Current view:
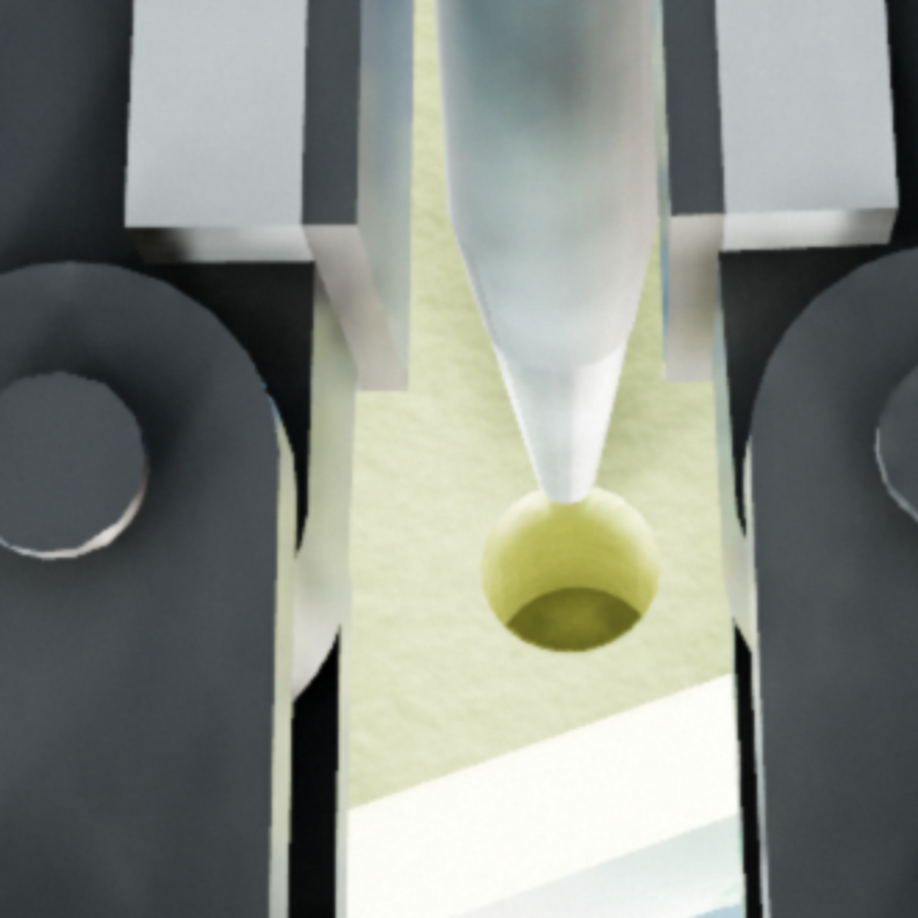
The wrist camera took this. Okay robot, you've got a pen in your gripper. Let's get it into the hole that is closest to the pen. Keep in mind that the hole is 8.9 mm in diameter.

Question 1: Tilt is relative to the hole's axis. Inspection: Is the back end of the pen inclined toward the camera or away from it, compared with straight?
The back end is inclined 15° away from the camera.
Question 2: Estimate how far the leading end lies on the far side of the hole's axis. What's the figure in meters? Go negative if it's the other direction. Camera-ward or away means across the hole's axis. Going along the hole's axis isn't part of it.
+0.004
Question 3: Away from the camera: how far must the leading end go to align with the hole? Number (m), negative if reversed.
-0.004
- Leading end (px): (566,481)
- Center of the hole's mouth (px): (570,567)
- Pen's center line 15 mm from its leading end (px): (558,284)
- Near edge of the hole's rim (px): (575,652)
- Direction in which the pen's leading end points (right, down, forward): [-0.03, 0.70, 0.72]
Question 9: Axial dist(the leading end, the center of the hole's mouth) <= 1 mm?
Yes
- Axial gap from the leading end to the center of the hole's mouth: 0.001 m
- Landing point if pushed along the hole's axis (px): (567,487)
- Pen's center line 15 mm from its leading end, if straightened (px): (559,353)
